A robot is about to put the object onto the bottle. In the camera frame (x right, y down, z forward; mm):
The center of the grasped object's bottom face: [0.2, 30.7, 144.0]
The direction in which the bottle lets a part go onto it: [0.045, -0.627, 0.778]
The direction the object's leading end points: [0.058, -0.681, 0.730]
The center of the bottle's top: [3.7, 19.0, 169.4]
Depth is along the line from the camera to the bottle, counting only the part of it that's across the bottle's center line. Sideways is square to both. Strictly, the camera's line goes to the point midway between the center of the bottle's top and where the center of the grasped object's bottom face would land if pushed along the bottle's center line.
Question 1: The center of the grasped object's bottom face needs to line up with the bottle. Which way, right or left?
Right

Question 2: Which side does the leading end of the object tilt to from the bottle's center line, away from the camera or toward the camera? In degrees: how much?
4 deg toward

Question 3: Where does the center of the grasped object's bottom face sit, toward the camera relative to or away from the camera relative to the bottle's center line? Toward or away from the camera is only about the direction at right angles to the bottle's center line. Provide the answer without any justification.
Toward

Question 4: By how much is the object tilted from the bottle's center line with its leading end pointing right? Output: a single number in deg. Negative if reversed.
1
